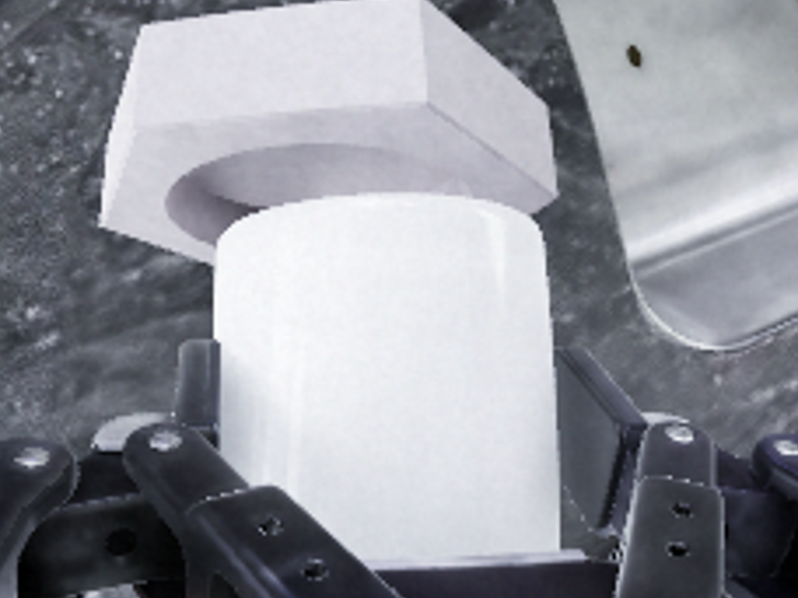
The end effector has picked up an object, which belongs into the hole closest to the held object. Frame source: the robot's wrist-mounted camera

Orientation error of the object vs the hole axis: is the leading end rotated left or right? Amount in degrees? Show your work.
Leading end at [379, 236]
50 mm back along its center line: [383, 484]
If it were straight, that would be at [380, 484]
The difference has a component of 4.3 px right
At about 5.14 px/mm, that's 4.3 / 5.14 = 0.8 mm
Its back end leans asin(0.8 / 50) = 1° that way, so its leading end points left
=> 1° left

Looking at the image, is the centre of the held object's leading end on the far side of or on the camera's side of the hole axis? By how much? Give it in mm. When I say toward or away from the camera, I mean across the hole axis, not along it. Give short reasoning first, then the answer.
Leading end at [379, 236], hole at [319, 212]
Gap along the axis ≈ 10.7 mm
Pushed straight in, it lands at [377, 188]
Its miss has a component of 23.4 px towards the camera
Scale that way ≈ 1.79 px/mm
Offset = 23.4 / 1.79 = 13.1 mm
=> 13.1 mm to the camera's side

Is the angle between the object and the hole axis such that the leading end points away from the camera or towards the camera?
towards

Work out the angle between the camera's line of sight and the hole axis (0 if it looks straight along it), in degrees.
68

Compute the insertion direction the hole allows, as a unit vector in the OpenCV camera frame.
[0.04, -0.95, 0.30]

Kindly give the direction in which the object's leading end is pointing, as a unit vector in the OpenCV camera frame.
[0.01, -0.98, 0.19]

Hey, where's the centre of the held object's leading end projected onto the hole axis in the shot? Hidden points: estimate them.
[319, 258]
